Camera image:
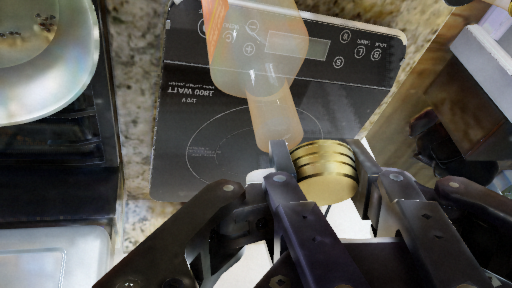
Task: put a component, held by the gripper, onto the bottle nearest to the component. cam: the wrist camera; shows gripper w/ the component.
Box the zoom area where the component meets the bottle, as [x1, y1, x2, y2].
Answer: [250, 50, 450, 250]
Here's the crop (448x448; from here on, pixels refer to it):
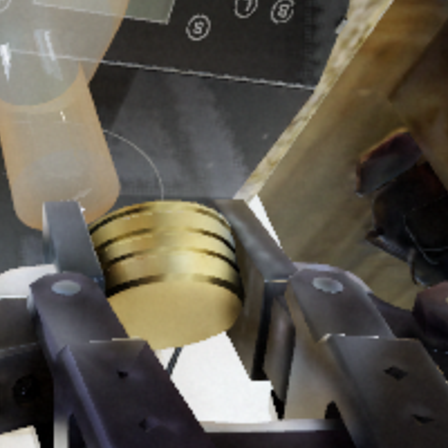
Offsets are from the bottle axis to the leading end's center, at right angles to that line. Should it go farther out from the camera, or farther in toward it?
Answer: Farther out from the camera, 7.8 mm.
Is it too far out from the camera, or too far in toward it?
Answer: Too far in toward the camera, 7.8 mm.
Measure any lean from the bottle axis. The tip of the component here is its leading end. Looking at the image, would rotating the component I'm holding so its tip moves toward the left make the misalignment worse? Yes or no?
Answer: No
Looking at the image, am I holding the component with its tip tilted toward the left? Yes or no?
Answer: No
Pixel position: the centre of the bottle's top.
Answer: (67, 198)
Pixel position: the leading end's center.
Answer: (153, 244)
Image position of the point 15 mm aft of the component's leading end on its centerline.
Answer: (163, 310)
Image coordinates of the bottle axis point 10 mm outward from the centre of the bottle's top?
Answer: (76, 232)
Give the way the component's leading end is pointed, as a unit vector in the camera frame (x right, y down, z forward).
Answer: [-0.03, -0.82, 0.57]
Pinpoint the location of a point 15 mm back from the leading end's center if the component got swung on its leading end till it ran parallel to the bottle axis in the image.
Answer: (174, 307)
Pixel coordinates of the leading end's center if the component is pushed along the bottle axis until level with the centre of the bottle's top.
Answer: (124, 158)
